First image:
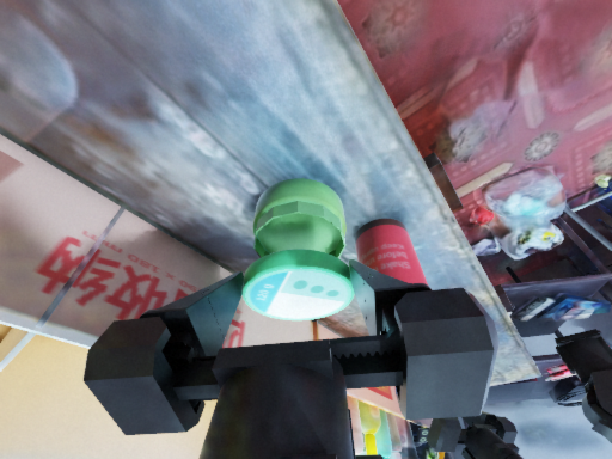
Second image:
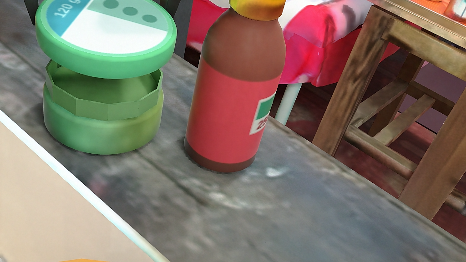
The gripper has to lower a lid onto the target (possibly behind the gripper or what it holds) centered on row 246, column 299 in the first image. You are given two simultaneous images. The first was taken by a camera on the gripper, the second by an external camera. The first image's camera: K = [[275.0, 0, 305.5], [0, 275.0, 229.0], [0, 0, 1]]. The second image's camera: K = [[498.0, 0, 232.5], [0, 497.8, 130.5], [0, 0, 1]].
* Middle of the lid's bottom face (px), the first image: (298, 280)
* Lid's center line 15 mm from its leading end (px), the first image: (298, 296)
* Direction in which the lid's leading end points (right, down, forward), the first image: [-0.02, -0.74, 0.67]
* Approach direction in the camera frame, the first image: [-0.01, -0.71, 0.71]
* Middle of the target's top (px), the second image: (106, 70)
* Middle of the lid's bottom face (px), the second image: (107, 39)
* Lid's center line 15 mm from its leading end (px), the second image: (108, 20)
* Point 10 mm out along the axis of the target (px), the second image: (107, 58)
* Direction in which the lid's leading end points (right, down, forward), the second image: [-0.23, 0.72, 0.65]
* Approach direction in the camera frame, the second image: [-0.20, 0.76, 0.62]
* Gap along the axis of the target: 30.0 mm
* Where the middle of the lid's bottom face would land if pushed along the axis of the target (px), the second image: (105, 76)
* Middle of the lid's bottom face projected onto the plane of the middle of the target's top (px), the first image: (298, 252)
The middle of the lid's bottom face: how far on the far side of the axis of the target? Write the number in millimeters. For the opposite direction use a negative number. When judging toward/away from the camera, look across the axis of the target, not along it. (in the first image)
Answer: +8.2
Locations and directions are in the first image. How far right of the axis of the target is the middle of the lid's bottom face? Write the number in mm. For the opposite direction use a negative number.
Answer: -0.5
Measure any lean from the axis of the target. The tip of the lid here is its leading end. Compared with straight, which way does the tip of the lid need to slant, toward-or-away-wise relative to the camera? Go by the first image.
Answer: Away from the camera
